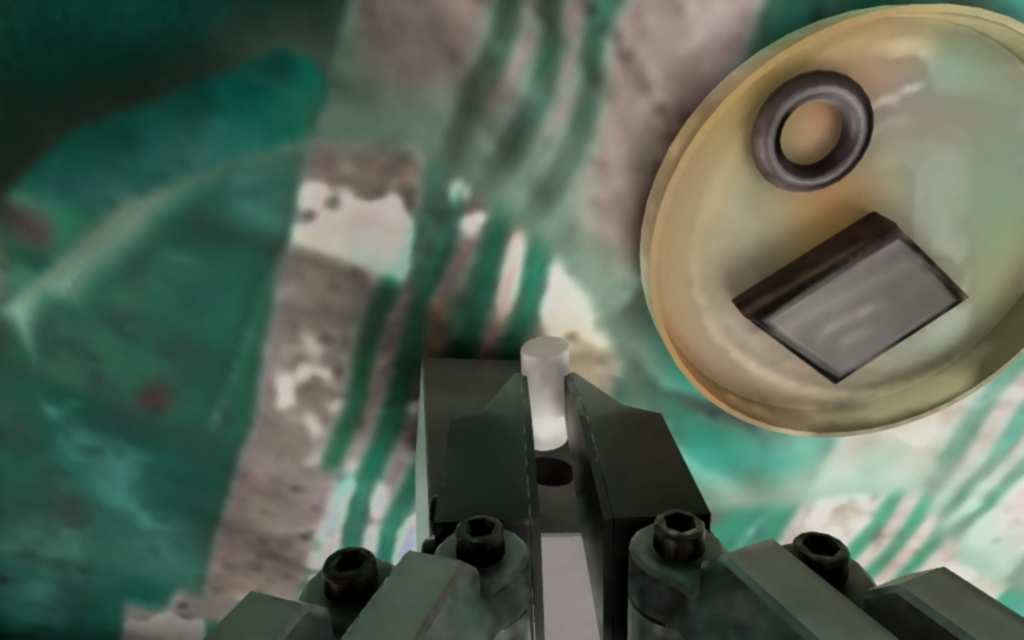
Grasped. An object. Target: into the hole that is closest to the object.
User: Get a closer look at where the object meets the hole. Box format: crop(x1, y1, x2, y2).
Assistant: crop(420, 310, 640, 530)
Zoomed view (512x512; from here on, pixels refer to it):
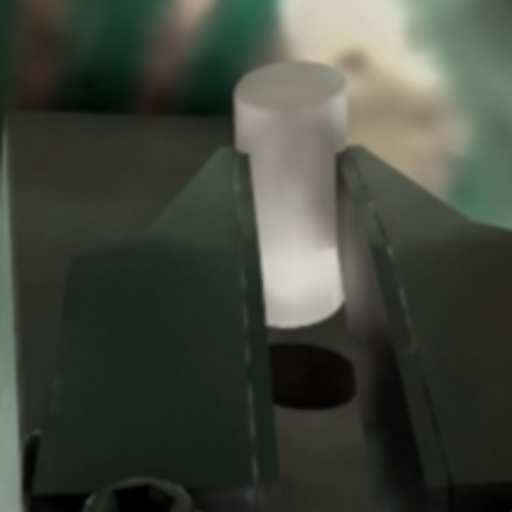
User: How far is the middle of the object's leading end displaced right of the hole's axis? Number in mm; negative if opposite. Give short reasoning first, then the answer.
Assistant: Leading end at [293, 300], hole at [300, 374]
Gap along the axis ≈ 10.2 mm
Pushed straight in, it lands at [277, 390]
Its miss has a component of 19.2 px left
Scale that way ≈ 10.75 px/mm
Offset = 19.2 / 10.75 = 1.8 mm
So: -1.8
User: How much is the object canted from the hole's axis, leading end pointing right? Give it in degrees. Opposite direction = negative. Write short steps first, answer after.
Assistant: Leading end at [293, 300]
20 mm back along its center line: [278, 106]
If it were straight, that would be at [325, 105]
The difference has a component of 46.2 px left
At about 11.89 px/mm, that's 46.2 / 11.89 = 3.9 mm
Its rear end leans asin(3.9 / 20) = 11° that way, so its leading end points right
So: 11
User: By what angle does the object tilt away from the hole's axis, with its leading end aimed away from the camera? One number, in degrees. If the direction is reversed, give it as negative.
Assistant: 3
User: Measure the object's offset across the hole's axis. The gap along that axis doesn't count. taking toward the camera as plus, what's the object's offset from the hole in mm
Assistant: +2.9 mm
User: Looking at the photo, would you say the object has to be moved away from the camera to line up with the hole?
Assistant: Yes
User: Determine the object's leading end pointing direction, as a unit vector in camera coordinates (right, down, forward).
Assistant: [0.08, 0.89, 0.44]
